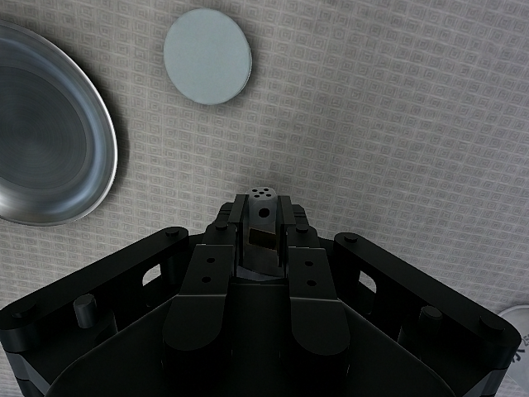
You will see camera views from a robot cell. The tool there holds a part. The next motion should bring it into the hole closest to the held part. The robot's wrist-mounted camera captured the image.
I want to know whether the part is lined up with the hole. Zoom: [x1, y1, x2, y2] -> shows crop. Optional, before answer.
[200, 160, 300, 260]
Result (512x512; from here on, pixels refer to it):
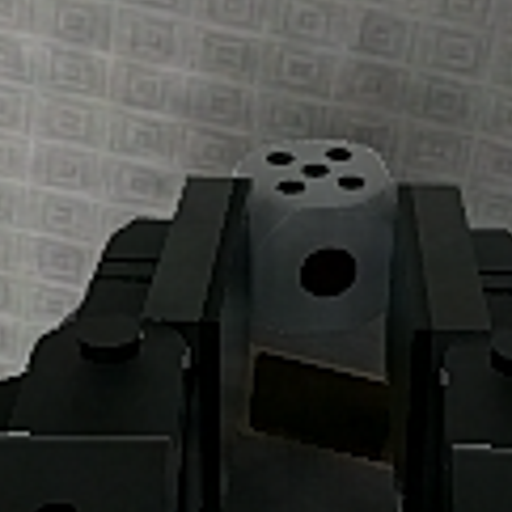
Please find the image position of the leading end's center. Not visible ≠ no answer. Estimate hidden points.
(312, 297)
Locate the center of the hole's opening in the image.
(330, 407)
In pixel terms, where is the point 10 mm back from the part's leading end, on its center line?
(314, 221)
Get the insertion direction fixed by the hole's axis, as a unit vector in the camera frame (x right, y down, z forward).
[-0.27, 0.89, 0.37]
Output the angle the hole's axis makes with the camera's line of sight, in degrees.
61
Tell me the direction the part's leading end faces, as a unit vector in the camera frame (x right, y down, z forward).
[-0.02, 0.87, 0.49]
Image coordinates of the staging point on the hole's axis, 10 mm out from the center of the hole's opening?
(354, 333)
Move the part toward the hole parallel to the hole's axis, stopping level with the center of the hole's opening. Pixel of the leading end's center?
(284, 386)
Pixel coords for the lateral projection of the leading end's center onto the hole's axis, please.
(359, 318)
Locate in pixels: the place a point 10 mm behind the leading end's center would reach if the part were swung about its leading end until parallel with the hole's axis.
(336, 220)
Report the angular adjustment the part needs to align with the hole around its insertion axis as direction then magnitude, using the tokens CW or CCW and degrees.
CW 13
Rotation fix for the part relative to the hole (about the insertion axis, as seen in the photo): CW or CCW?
CW
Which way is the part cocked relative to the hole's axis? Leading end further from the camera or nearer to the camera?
further
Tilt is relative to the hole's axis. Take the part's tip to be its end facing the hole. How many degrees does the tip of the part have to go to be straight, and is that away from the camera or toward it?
9°, toward the camera
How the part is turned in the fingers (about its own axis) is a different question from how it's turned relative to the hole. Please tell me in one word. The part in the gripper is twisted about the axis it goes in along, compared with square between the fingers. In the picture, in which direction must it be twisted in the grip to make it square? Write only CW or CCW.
CW
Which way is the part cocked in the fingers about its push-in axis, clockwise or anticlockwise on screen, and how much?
anticlockwise, 13°
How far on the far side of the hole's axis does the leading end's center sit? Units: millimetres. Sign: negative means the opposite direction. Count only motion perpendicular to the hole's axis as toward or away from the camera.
1.4
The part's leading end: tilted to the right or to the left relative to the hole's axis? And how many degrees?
13 degrees right
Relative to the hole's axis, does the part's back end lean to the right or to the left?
left
